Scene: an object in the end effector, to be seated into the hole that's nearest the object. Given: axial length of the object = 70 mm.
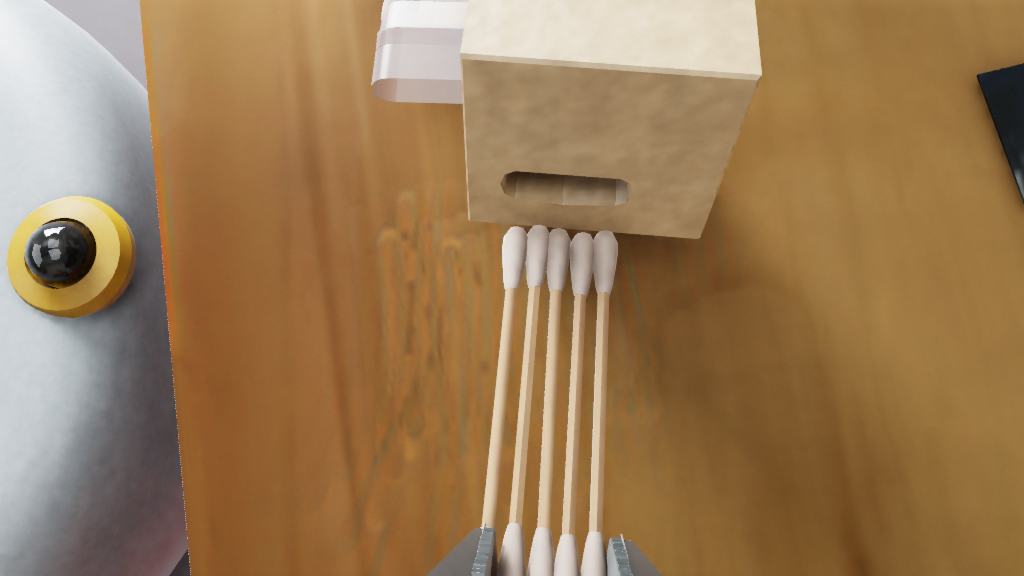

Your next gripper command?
Move the object 2.3 mm nearer to the camera. Then slide it straight in.
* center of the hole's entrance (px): (566, 190)
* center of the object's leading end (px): (562, 228)
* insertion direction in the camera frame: [0.08, -0.86, 0.51]
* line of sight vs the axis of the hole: 52°
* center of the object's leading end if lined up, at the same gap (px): (564, 221)
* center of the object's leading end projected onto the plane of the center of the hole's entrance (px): (564, 197)
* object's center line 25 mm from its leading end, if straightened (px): (554, 348)
